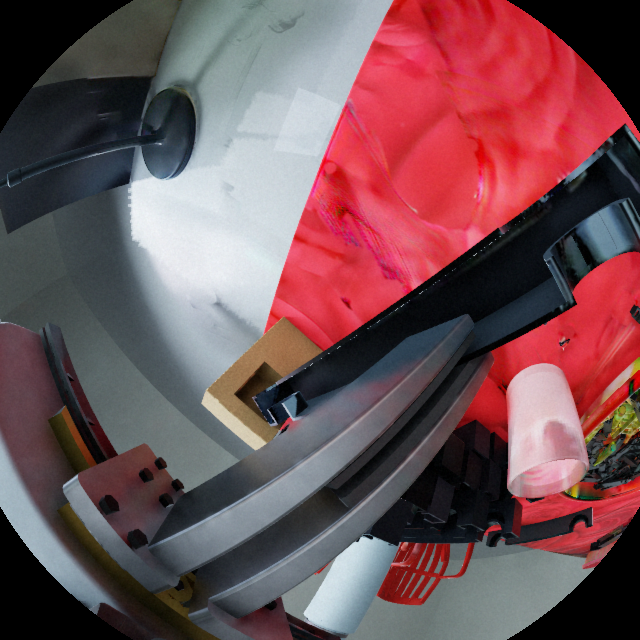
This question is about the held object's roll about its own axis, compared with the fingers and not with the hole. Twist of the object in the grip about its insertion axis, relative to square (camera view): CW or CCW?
CW
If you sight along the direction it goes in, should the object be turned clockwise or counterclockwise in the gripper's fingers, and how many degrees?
Counterclockwise, 6 degrees
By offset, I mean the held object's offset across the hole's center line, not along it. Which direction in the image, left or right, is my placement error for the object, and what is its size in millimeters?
Right, 9.0 mm
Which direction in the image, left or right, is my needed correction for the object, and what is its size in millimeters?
Left, 9.0 mm
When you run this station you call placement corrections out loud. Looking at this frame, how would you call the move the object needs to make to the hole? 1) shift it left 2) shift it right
1
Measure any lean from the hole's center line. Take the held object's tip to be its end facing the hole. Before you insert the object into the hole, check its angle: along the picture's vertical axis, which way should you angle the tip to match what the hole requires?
Down
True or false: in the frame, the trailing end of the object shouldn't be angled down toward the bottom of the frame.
True
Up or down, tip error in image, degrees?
Up 7°
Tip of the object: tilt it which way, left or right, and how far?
2° to the right
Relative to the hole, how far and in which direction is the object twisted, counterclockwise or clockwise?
It's twisted 17° clockwise.
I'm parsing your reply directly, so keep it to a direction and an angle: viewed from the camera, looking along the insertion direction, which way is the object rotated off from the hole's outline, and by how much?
clockwise 17°
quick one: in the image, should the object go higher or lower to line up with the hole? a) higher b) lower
a
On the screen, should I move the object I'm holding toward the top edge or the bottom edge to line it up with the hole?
top
